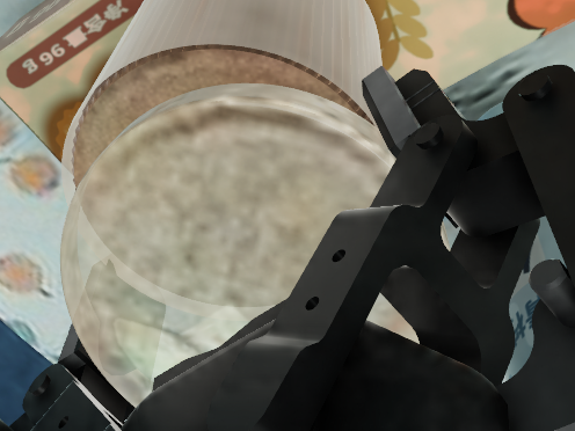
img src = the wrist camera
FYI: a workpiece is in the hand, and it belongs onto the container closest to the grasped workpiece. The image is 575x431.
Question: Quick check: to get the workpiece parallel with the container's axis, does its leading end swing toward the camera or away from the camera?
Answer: toward

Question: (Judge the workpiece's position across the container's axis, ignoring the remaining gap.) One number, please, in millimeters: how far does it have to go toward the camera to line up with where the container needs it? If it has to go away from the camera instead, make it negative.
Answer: +5.6 mm

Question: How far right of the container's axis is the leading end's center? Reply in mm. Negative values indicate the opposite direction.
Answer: 9.4

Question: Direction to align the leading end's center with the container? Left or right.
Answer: left

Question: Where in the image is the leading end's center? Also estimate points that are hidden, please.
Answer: x=253, y=263

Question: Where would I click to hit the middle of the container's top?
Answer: x=223, y=190

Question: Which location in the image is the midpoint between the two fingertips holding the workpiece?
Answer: x=253, y=186

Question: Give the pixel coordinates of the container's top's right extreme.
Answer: x=385, y=222

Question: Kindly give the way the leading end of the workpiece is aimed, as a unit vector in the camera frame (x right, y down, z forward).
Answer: [0.25, -0.26, 0.93]

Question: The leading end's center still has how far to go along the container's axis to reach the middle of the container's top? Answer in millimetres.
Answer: 16.6 mm

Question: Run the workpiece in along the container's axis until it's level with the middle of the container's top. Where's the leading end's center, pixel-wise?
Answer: x=259, y=216
